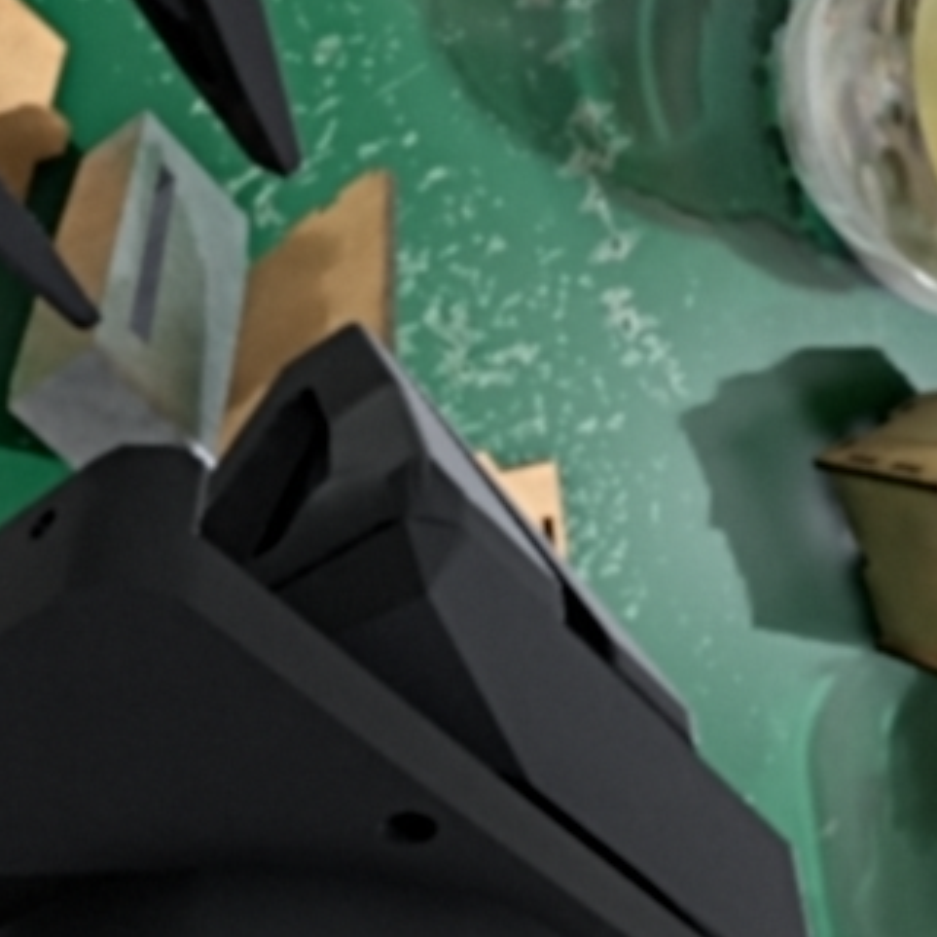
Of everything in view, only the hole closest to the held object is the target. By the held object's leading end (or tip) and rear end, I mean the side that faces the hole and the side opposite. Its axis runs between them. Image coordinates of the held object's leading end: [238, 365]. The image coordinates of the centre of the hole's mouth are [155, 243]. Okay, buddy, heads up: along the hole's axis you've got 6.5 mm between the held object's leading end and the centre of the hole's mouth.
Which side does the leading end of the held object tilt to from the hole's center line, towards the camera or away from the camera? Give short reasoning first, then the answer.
Leading end at [238, 365]
30 mm back along its center line: [385, 264]
If it were straight, that would be at [392, 262]
The difference has a component of 5.7 px towards the camera
At about 1.66 px/mm, that's 5.7 / 1.66 = 3.4 mm
Its rear end leans asin(3.4 / 30) = 7° that way, so its leading end points away from the camera
Final answer: away
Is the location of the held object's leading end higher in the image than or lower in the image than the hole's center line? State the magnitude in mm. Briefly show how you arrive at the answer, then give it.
Leading end at [238, 365], hole at [155, 243]
Gap along the axis ≈ 6.5 mm
Pushed straight in, it lands at [207, 386]
Its miss has a component of 146.2 px down in the image
Scale that way ≈ 6.03 px/mm
Offset = 146.2 / 6.03 = 24.2 mm
Final answer: 24.2 mm lower
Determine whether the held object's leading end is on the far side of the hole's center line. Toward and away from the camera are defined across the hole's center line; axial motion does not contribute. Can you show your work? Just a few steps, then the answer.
Leading end at [238, 365], hole at [155, 243]
Gap along the axis ≈ 6.5 mm
Pushed straight in, it lands at [207, 386]
Its miss has a component of 39.7 px towards the camera
Scale that way ≈ 2.32 px/mm
Offset = 39.7 / 2.32 = 17.1 mm
Final answer: no
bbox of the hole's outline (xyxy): [128, 160, 176, 348]
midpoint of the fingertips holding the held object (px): [336, 358]
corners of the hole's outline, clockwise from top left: [160, 160], [176, 177], [148, 348], [128, 328]
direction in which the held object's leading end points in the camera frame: [-0.73, 0.48, 0.49]
